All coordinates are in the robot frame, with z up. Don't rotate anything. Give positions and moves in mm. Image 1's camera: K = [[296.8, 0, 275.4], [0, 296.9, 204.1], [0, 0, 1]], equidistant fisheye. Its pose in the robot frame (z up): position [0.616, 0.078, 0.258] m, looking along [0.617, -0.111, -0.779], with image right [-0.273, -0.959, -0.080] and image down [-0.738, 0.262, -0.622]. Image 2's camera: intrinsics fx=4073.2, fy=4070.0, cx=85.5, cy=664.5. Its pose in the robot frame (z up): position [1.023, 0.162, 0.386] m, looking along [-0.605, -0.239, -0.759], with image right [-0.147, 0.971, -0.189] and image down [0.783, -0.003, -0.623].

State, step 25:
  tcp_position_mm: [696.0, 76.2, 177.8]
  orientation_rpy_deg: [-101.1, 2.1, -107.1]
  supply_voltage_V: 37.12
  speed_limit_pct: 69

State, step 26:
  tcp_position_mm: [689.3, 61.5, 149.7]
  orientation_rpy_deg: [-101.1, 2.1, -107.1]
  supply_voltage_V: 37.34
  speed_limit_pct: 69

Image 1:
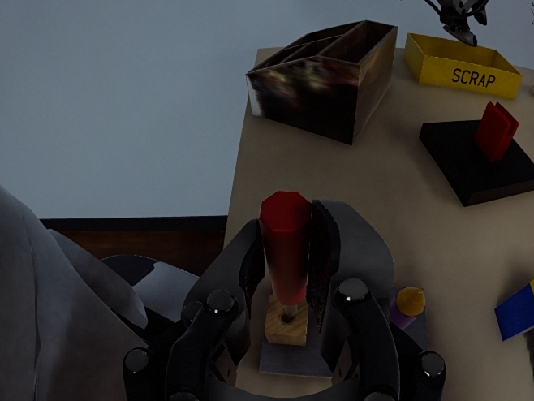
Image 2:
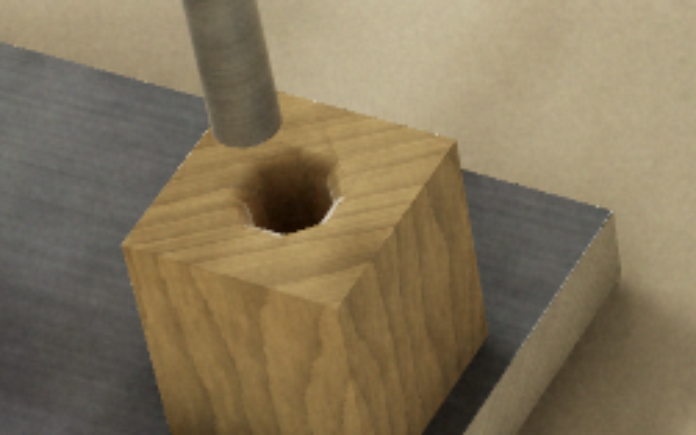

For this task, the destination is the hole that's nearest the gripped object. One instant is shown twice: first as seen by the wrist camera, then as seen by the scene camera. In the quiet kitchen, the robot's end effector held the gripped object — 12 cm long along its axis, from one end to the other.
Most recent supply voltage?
37.34 V
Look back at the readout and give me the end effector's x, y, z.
[689.3, 61.5, 149.7]
